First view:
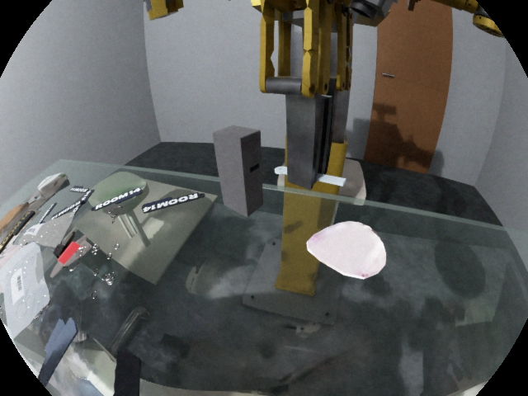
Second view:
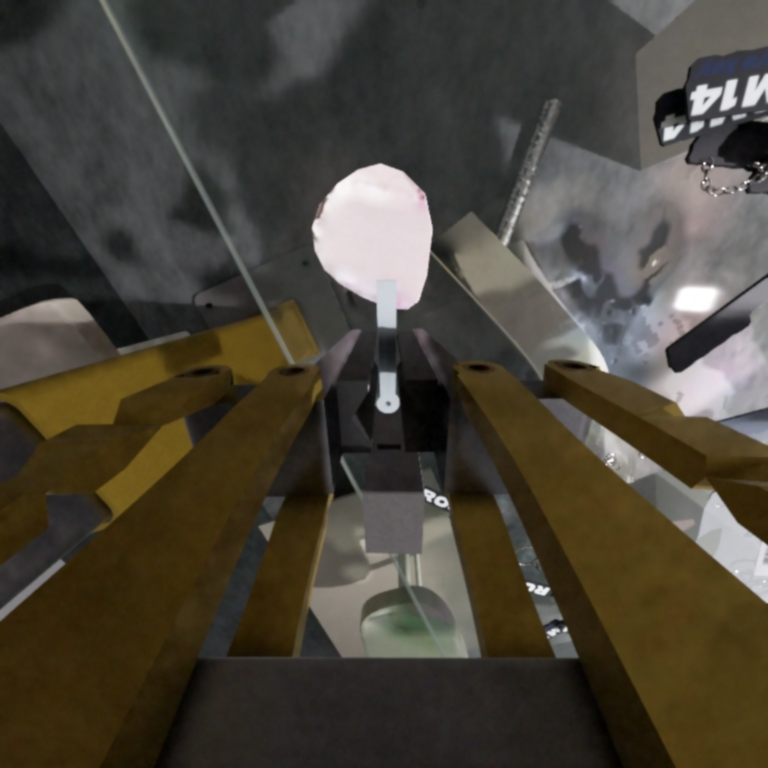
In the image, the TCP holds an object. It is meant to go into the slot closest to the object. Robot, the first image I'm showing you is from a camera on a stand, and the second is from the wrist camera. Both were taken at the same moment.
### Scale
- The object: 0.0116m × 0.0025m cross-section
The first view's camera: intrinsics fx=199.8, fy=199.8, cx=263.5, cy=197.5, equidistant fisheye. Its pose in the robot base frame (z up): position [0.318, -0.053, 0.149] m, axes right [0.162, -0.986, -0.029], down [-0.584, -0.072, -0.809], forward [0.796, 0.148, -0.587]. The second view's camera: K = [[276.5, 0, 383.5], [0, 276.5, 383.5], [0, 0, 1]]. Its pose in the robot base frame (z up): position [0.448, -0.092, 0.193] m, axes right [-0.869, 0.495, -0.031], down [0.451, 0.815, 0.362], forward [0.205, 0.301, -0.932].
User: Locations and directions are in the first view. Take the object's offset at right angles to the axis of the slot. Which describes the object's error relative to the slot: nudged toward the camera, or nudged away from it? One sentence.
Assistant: It's nudged toward the camera.
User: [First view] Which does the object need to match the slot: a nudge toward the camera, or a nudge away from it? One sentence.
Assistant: It needs a nudge away from the camera.
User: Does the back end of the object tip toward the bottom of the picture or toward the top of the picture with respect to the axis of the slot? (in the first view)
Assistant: Up
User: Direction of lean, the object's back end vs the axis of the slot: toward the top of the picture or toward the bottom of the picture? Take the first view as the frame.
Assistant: Up
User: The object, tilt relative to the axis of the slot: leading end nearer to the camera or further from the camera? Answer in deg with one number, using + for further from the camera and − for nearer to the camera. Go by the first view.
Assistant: 4.7
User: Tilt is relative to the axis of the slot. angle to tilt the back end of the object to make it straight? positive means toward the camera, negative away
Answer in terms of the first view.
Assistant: -4.7°
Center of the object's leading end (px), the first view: (275,169)
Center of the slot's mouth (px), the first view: (254,167)
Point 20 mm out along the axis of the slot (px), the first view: (270,173)
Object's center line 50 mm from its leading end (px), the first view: (325,178)
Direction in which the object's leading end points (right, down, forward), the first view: [-0.77, -0.22, 0.59]
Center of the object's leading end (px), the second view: (388,411)
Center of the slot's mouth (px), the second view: (388,446)
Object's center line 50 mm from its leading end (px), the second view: (386,318)
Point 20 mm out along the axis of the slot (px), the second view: (388,416)
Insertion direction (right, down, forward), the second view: [0.01, 0.93, 0.36]
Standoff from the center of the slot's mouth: 26.2 mm
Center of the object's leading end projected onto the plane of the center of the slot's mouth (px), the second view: (388,453)
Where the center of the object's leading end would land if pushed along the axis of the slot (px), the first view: (254,162)
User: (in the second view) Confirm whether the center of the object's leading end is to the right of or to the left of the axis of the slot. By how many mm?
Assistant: Left, 0.3 mm
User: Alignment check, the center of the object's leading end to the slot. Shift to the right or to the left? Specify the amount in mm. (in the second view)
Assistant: Right, 0.3 mm
